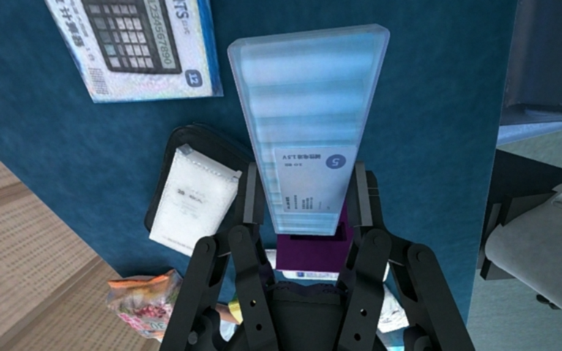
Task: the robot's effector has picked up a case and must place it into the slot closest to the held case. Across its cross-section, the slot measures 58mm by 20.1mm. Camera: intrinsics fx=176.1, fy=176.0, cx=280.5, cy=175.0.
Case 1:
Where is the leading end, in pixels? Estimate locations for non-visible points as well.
(304, 227)
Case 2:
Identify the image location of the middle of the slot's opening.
(317, 230)
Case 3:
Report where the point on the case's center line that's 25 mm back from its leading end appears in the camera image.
(304, 213)
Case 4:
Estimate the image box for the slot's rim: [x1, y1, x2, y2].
[289, 220, 347, 241]
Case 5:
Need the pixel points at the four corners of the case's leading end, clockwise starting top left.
(276, 219), (332, 220), (334, 236), (275, 234)
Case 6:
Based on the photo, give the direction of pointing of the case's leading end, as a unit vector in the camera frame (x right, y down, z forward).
[0.10, 0.68, 0.73]
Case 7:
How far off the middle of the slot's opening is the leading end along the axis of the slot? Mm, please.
Unclear from nearly end-on: about 14 to 35 mm. A look from the side would help.
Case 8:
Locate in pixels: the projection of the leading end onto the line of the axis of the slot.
(319, 225)
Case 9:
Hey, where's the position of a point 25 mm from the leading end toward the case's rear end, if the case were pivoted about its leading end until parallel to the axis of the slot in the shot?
(305, 220)
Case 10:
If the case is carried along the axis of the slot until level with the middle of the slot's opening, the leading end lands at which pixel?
(303, 232)
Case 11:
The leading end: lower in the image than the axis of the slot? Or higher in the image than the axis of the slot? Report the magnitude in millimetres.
1.5 mm lower
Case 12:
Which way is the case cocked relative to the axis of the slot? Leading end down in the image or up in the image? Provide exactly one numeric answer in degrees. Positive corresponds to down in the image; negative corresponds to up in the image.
+13
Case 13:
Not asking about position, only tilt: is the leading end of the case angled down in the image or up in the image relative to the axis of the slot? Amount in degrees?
13° down
